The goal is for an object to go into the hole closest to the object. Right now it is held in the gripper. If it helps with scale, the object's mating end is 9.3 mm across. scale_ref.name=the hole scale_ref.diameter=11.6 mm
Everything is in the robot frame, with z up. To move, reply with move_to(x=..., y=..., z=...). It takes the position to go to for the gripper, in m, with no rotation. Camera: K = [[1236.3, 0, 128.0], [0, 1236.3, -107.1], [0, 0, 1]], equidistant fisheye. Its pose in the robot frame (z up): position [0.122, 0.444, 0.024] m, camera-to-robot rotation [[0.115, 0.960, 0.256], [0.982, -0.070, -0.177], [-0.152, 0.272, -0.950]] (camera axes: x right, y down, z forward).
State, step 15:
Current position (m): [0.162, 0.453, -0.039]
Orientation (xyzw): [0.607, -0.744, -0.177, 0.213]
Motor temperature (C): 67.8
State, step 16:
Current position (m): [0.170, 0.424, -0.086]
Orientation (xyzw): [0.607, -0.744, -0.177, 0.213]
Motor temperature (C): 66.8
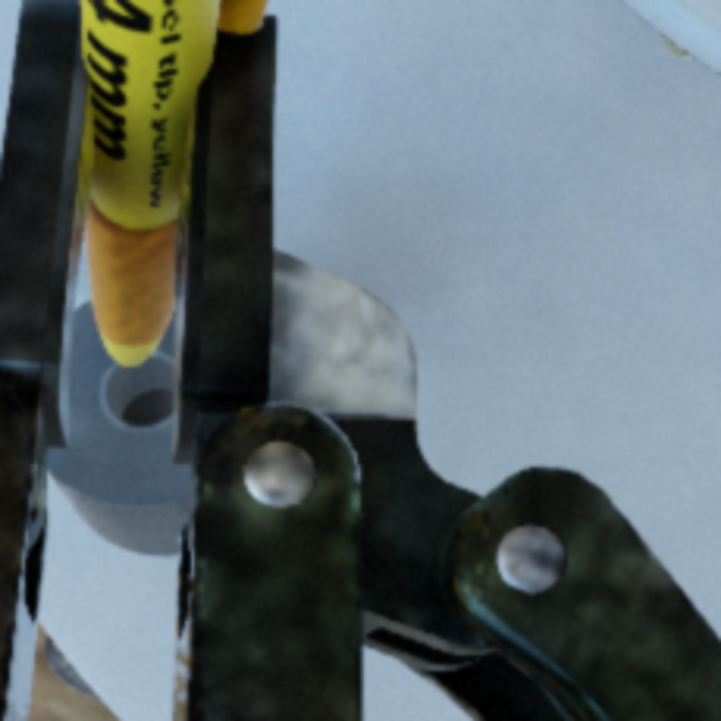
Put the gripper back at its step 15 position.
move_to(x=0.162, y=0.453, z=-0.039)

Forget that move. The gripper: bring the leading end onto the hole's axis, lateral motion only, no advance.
move_to(x=0.171, y=0.424, z=-0.084)
